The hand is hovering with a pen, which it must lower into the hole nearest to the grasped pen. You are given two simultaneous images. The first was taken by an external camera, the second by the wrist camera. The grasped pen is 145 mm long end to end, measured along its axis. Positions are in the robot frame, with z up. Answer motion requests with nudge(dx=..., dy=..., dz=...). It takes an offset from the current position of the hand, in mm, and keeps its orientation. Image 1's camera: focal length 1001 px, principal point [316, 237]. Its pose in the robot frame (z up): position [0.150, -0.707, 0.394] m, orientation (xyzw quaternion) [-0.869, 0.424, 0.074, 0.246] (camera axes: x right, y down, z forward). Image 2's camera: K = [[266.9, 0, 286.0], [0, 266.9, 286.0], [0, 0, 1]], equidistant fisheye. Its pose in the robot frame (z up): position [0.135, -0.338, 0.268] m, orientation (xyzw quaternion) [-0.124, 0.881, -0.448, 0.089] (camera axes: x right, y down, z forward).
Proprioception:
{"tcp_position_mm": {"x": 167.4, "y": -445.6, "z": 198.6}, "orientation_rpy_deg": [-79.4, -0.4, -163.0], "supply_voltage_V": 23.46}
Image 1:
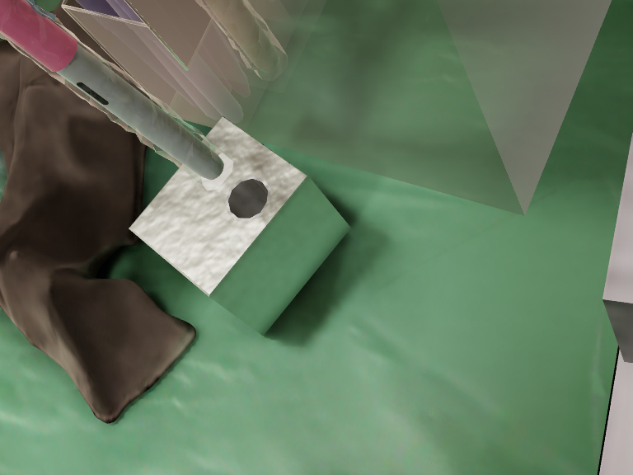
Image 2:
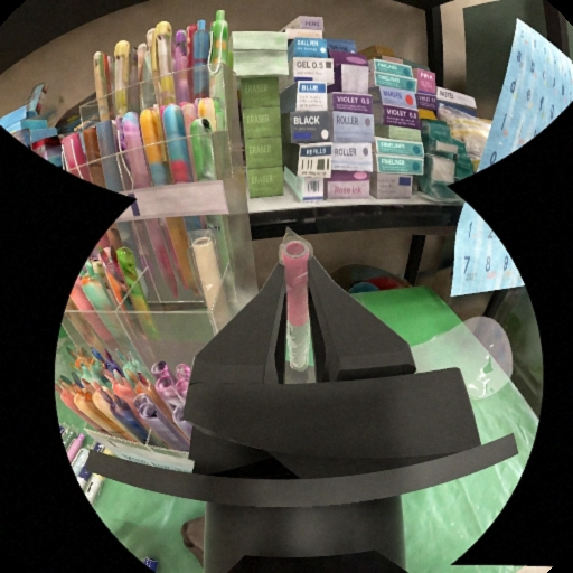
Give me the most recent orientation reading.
[-79.4, -0.4, -163.0]
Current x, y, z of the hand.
{"x": 167.4, "y": -445.6, "z": 198.6}
